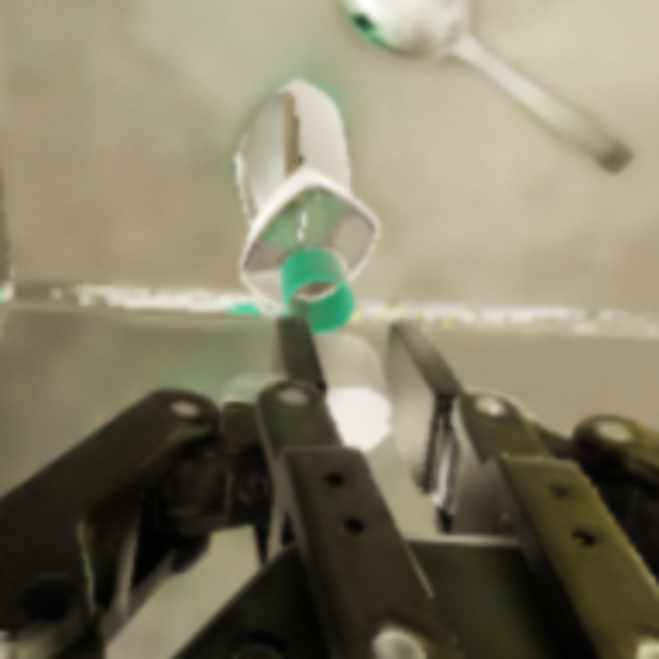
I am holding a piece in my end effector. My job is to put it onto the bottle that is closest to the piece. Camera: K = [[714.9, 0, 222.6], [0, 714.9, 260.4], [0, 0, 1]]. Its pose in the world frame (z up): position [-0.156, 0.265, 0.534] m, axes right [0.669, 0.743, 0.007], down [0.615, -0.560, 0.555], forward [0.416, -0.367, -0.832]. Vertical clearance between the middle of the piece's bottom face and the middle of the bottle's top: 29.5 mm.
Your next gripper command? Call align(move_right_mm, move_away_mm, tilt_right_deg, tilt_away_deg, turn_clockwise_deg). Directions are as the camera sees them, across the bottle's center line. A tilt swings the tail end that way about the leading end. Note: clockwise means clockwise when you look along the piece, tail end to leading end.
align(-0.1, 3.2, -1, -1, 0)
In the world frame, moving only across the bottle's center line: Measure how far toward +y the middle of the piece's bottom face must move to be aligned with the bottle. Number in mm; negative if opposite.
-2
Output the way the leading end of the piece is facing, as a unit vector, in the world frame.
[-0.02, -0.02, -1.00]
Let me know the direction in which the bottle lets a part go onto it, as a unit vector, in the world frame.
[0.00, 0.00, -1.00]
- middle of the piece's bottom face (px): [331, 369]
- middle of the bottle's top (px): [318, 306]
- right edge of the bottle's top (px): [354, 300]
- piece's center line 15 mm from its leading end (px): [341, 413]
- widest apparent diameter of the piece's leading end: 95 px
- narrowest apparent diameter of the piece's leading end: 69 px
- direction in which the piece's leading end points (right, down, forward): [-0.03, -0.56, 0.83]
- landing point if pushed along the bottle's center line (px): [317, 298]
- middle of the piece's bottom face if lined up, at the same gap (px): [332, 378]
